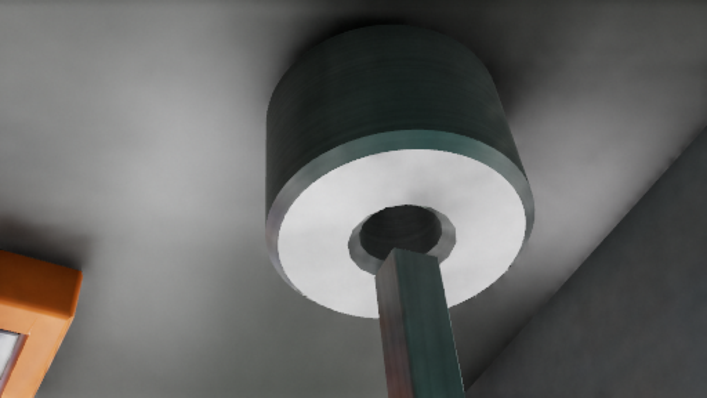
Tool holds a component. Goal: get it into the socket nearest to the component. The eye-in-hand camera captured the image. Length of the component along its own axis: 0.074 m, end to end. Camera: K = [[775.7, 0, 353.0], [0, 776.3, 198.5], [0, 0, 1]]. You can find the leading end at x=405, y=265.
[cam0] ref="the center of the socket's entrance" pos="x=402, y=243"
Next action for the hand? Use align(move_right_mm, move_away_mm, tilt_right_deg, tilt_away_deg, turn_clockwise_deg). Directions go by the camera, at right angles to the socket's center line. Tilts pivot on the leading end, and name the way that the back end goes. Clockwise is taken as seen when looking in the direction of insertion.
align(0.0, 0.2, 0, -1, 0)
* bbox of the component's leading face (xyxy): [372, 244, 439, 285]
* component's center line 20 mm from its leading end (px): x=422, y=376
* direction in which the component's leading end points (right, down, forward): [-0.07, -0.71, 0.70]
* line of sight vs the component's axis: 51°
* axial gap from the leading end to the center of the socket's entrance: 5 mm
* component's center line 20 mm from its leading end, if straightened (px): x=423, y=375
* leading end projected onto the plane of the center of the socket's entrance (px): x=401, y=242
